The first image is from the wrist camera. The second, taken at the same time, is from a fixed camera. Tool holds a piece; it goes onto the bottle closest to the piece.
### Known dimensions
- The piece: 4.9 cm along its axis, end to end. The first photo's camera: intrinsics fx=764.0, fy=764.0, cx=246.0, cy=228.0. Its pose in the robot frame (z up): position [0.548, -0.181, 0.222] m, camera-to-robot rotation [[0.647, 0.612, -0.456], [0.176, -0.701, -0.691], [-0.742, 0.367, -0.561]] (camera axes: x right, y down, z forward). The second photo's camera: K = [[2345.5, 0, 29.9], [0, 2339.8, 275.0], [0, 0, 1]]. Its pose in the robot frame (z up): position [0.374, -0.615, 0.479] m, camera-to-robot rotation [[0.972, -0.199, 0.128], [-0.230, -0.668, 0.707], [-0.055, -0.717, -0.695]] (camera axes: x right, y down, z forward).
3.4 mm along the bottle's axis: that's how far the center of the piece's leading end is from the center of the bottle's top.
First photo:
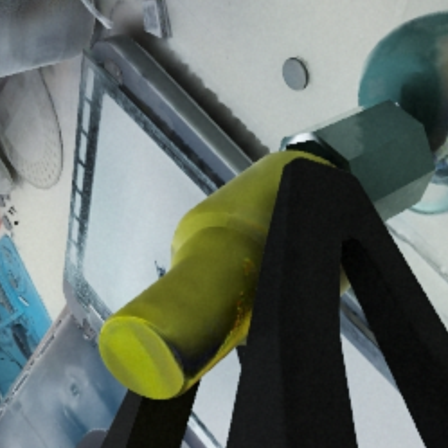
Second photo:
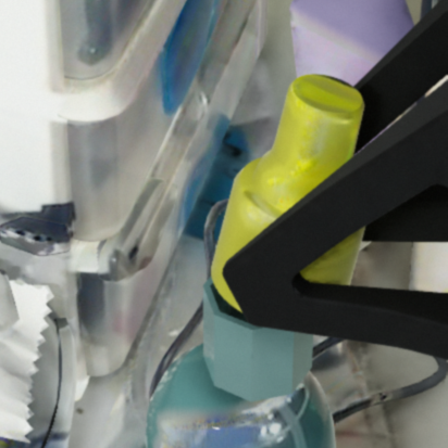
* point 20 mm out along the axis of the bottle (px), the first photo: (237, 227)
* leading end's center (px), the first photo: (309, 218)
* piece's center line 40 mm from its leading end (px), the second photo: (319, 130)
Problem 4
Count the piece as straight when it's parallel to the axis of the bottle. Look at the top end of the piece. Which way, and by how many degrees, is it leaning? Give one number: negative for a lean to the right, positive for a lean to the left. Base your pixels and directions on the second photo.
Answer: -11°
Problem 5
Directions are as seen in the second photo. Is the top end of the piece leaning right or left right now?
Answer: Right
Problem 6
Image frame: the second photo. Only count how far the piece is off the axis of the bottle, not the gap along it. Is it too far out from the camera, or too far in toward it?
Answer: Too far in toward the camera, 2.4 mm.
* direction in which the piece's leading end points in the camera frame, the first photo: [0.56, -0.44, 0.70]
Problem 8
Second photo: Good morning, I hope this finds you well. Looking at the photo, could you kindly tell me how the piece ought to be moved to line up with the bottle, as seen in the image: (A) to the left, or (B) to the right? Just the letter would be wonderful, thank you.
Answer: A
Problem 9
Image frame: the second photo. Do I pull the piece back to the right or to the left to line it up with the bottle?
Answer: left
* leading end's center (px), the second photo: (277, 287)
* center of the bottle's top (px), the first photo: (315, 189)
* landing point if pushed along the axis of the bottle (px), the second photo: (277, 298)
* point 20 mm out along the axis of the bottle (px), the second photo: (259, 221)
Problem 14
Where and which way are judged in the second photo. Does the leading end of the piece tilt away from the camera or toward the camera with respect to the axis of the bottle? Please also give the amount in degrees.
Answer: toward, 8 degrees
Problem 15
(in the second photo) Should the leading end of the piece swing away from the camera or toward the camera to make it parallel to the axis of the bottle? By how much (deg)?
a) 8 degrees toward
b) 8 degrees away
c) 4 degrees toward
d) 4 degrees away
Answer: b
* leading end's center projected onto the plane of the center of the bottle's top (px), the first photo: (321, 211)
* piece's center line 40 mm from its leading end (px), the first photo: (178, 329)
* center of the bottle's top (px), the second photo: (258, 290)
